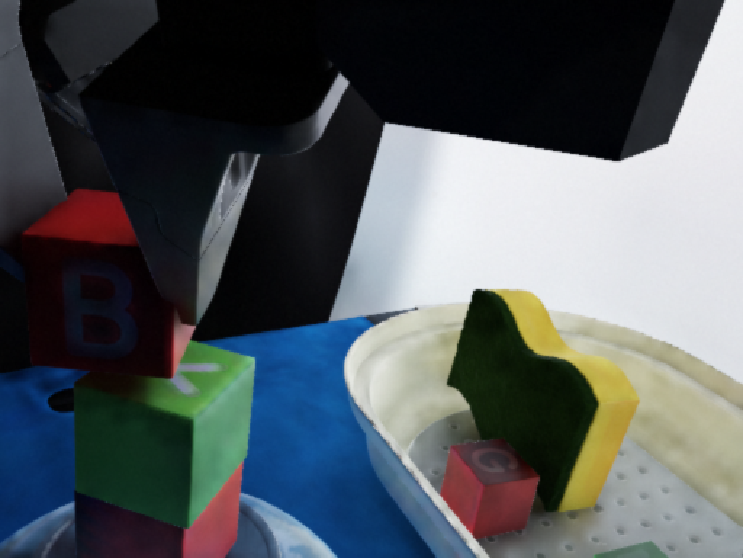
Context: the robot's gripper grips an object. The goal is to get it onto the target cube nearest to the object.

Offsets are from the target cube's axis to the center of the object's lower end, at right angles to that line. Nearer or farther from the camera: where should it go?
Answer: nearer
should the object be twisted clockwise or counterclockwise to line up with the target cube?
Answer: clockwise
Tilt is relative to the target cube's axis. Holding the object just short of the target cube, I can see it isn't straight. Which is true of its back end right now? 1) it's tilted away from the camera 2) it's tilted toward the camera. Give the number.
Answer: 2
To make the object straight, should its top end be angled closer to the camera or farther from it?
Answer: It should be angled farther from the camera.
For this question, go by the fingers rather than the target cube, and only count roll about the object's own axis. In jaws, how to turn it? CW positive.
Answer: +12°
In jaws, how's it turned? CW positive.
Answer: -12°
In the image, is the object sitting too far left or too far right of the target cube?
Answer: Left
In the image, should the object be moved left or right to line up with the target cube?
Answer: Right
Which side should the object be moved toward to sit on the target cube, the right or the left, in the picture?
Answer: right
